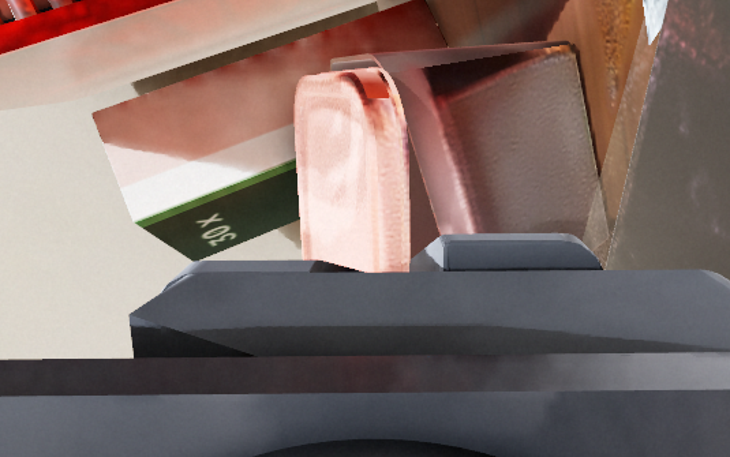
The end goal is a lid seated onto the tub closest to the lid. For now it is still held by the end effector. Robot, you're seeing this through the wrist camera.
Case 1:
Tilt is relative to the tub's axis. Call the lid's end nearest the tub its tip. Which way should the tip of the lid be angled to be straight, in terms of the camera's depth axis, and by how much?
Toward the camera, 10°

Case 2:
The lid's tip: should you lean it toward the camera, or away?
toward

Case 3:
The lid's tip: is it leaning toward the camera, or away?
away

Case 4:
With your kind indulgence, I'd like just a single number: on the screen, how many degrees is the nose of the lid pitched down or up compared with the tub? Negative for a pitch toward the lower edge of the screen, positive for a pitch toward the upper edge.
-16°

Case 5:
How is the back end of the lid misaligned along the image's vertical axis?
Tilted up

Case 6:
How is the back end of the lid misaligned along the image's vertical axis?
Tilted up

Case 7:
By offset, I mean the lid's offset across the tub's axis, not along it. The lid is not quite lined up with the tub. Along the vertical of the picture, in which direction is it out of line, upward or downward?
Downward

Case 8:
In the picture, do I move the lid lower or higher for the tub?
Move it higher in the picture.
